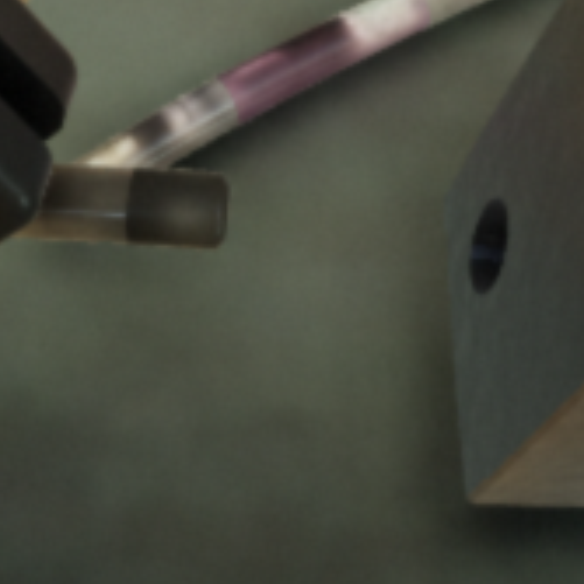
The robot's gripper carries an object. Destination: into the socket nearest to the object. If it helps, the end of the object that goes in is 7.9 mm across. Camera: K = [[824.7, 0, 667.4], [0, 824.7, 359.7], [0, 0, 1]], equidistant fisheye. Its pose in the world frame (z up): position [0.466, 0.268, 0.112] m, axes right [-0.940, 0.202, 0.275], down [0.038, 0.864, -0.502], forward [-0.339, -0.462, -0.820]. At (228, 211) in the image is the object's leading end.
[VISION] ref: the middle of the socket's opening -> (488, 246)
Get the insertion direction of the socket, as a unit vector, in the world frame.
[-0.96, 0.00, -0.28]

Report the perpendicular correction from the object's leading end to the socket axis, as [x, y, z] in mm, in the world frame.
[-1.2, 2.5, 4.1]

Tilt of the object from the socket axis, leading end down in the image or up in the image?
Up

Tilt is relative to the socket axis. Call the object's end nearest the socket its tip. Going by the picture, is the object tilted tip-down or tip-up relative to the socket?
tip-up

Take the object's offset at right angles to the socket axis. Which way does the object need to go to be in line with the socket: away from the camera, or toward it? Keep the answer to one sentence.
It needs to go toward the camera.

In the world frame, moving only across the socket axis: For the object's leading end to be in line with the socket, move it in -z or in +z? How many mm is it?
+z, 4.1 mm

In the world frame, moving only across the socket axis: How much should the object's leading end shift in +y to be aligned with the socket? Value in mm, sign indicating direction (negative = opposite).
2.5

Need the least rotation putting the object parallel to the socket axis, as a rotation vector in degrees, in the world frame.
[0, -7, 0]

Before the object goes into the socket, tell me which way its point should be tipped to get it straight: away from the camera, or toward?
Away

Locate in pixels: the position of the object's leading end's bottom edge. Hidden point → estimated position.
(225, 250)

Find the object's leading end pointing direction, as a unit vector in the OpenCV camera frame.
[0.88, 0.04, 0.47]

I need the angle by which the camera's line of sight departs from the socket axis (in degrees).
70°

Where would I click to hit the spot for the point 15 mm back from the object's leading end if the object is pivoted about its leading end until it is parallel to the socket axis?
(90, 191)

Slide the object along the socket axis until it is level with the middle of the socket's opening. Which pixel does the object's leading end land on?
(471, 251)
